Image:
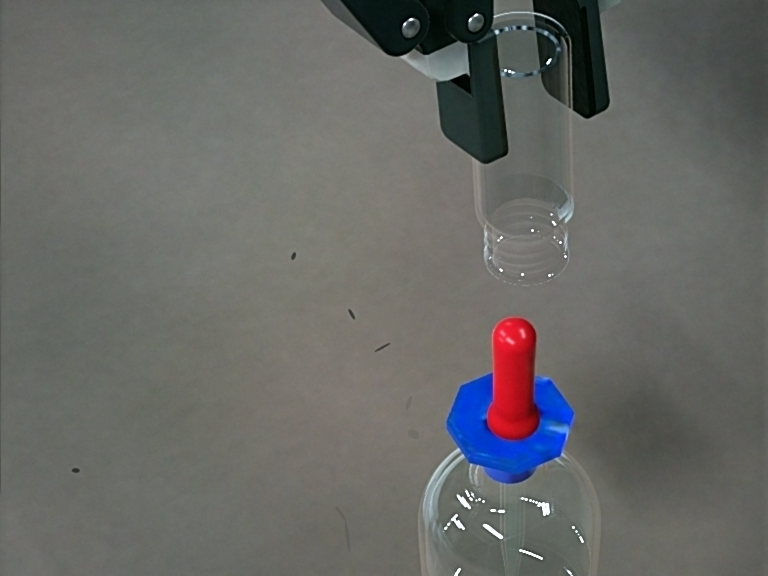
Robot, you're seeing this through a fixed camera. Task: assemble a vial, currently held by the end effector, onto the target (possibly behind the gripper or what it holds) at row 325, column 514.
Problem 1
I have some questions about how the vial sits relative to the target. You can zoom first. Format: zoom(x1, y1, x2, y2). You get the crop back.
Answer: zoom(380, 140, 630, 390)
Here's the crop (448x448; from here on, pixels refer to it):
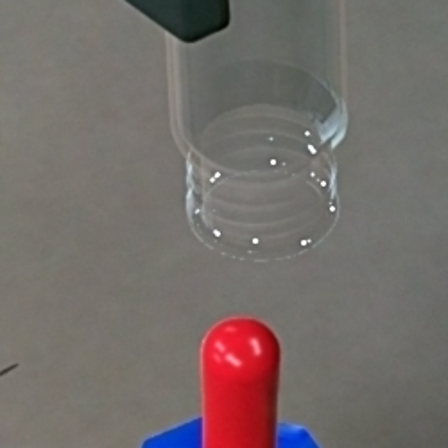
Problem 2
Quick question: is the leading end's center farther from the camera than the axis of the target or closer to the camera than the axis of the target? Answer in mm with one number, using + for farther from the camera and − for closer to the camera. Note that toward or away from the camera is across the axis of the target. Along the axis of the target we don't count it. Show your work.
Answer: Leading end at (262, 213), target at (241, 333)
Gap along the axis ≈ 34.4 mm
Pushed straight on, it lands at (260, 359)
Its miss has a component of 25.7 px closer to the camera
Scale that way ≈ 4.8 px/mm
Offset = 25.7 / 4.8 = 5.4 mm
So: -5.4
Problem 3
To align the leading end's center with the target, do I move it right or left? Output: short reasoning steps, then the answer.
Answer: Leading end at (262, 213), target at (241, 333)
Gap along the axis ≈ 34.4 mm
Pushed straight on, it lands at (260, 359)
Its miss has a component of 19.8 px right
Scale that way ≈ 6.32 px/mm
Offset = 19.8 / 6.32 = 3.1 mm
So: left
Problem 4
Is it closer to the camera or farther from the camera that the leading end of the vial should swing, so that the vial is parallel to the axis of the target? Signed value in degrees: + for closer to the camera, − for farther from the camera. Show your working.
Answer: If it were straight, the vial would be seen about 42° from end-on
It's seen about 49° from end-on
Its top leans 49 - 42 = 7° farther from the camera, so its leading end points closer to the camera
So: -7
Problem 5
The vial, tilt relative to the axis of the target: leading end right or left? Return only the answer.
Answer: right
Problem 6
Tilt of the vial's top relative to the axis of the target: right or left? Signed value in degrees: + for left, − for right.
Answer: 2
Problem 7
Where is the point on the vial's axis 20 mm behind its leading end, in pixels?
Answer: (258, 112)
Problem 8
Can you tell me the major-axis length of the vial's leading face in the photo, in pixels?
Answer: 153
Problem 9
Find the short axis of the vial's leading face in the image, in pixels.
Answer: 101
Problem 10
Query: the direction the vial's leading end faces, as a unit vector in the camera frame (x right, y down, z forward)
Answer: [0.07, 0.74, 0.67]
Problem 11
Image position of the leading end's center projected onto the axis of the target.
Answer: (242, 186)
